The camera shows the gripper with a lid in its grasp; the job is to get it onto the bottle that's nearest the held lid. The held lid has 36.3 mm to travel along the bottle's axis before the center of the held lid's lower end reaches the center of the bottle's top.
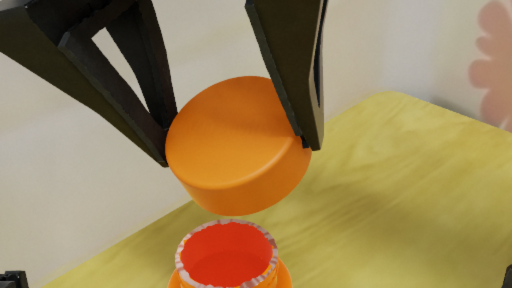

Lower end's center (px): (246, 157)
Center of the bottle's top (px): (227, 251)
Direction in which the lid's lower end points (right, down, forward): [0.32, 0.59, 0.74]
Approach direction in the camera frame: [0.04, 0.84, 0.55]
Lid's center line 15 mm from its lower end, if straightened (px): (244, 122)
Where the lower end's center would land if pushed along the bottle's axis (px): (250, 230)
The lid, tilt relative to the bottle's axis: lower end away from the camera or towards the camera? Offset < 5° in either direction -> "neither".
Away
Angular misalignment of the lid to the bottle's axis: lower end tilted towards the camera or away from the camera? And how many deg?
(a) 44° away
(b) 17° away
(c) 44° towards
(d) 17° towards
b
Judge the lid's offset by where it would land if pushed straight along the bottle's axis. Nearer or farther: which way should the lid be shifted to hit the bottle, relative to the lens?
Nearer
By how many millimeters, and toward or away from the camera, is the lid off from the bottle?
11 mm away from the camera.
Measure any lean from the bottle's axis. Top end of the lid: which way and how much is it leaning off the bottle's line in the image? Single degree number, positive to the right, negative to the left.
-18°
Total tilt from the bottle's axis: 24°
